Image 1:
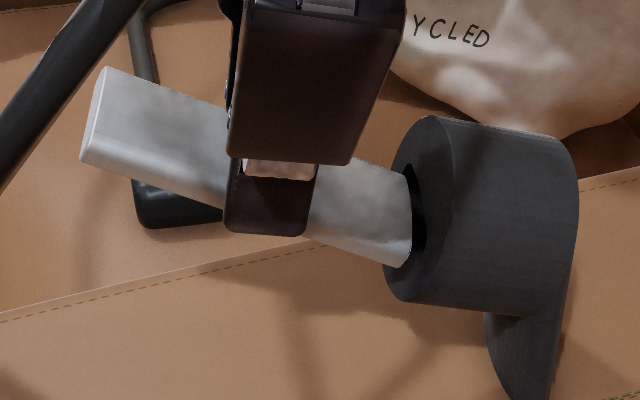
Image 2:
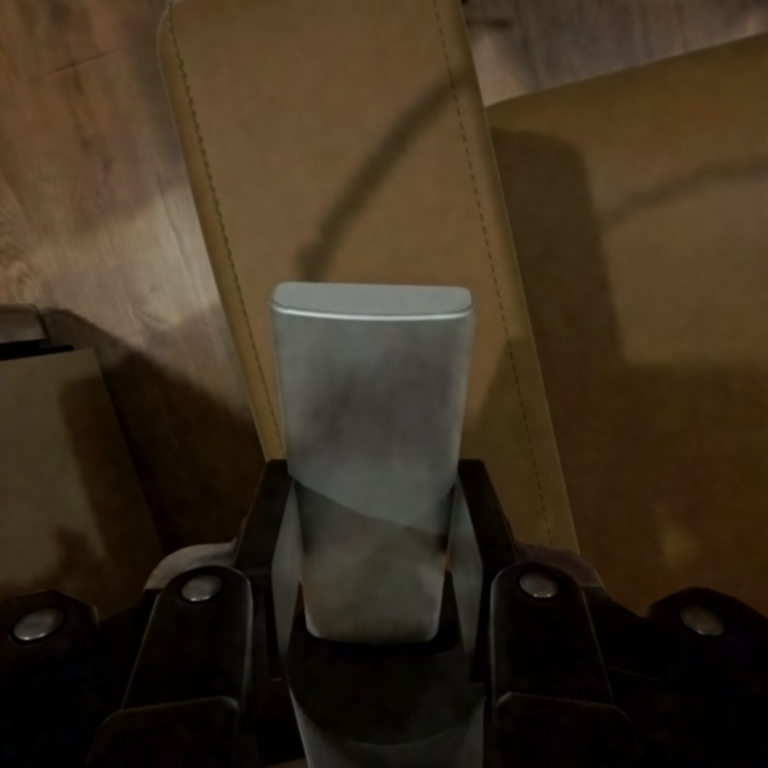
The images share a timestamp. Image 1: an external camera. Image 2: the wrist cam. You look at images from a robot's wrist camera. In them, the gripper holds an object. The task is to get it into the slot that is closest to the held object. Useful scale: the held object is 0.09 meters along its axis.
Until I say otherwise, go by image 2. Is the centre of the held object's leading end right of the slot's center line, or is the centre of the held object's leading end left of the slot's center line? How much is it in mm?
left, 4.5 mm
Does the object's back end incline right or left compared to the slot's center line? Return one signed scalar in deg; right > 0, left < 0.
4
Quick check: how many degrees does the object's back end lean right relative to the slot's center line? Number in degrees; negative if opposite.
4
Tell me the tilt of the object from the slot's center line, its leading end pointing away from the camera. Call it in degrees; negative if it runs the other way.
9
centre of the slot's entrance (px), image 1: [414, 207]
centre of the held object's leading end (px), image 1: [404, 218]
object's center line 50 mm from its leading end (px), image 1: [238, 159]
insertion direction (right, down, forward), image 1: [0.95, 0.14, 0.29]
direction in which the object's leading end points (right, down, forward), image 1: [0.90, 0.31, 0.31]
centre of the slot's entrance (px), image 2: [391, 637]
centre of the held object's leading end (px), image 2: [372, 627]
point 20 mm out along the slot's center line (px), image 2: [385, 579]
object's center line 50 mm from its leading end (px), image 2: [372, 484]
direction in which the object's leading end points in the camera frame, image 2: [-0.01, 0.80, 0.60]
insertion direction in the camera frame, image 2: [0.08, 0.88, 0.46]
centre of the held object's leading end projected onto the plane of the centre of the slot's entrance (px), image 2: [373, 637]
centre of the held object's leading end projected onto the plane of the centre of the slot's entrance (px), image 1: [416, 220]
